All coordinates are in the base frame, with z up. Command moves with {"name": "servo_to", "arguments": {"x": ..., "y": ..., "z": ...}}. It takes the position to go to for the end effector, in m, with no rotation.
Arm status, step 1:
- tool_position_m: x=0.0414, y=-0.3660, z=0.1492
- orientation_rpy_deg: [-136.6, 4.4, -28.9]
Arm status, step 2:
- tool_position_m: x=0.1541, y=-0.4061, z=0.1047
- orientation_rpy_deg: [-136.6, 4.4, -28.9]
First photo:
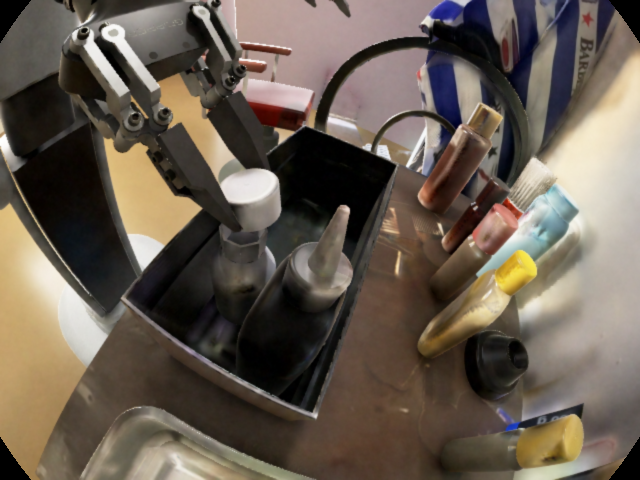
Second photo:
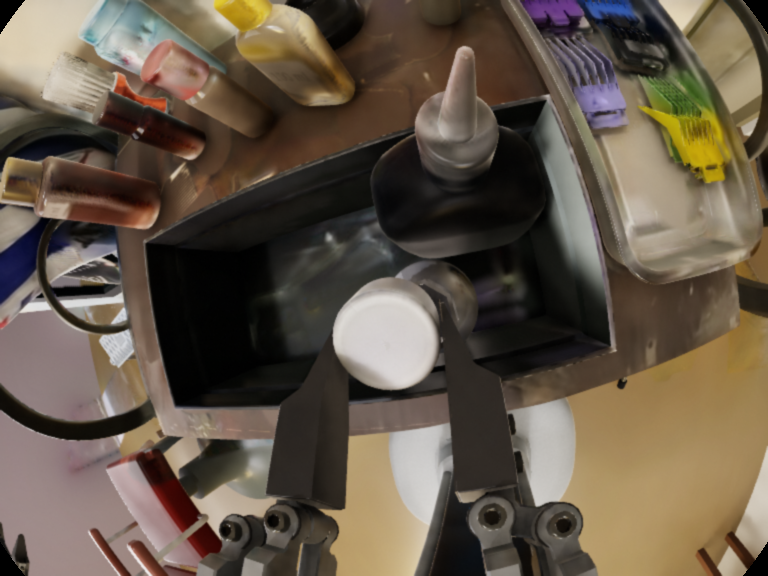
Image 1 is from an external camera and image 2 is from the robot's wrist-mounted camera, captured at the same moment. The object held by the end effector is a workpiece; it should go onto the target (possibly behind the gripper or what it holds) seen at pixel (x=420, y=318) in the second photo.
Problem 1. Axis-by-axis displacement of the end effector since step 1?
x=0.1127, y=-0.0401, z=-0.0445

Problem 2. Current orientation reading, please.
[-136.6, 4.4, -28.9]
